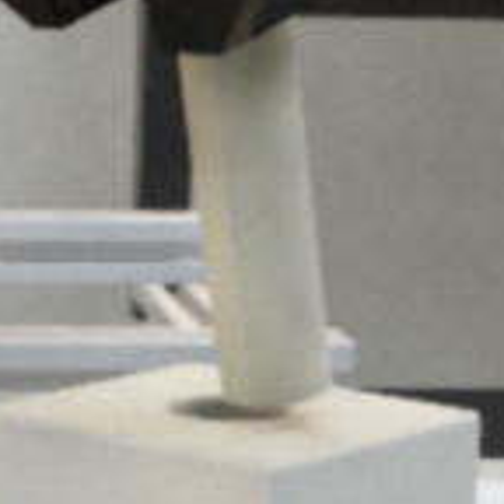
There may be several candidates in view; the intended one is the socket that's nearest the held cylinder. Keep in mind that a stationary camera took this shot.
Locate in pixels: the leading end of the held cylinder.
[276, 388]

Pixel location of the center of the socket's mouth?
[227, 407]

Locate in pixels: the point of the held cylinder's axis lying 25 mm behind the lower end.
[239, 80]

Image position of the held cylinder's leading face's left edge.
[221, 394]

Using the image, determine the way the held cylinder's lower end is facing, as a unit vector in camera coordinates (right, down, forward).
[0.14, 0.92, 0.36]

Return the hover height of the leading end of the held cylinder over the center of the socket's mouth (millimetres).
2.4 mm

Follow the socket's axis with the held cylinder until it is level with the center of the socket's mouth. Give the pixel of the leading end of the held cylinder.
[275, 417]

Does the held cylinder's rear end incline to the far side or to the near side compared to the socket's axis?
near side

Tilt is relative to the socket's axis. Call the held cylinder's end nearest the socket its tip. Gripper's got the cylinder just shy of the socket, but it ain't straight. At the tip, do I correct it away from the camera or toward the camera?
Toward

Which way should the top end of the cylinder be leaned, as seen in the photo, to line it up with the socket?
Right

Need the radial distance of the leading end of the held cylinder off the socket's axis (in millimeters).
5.0 mm
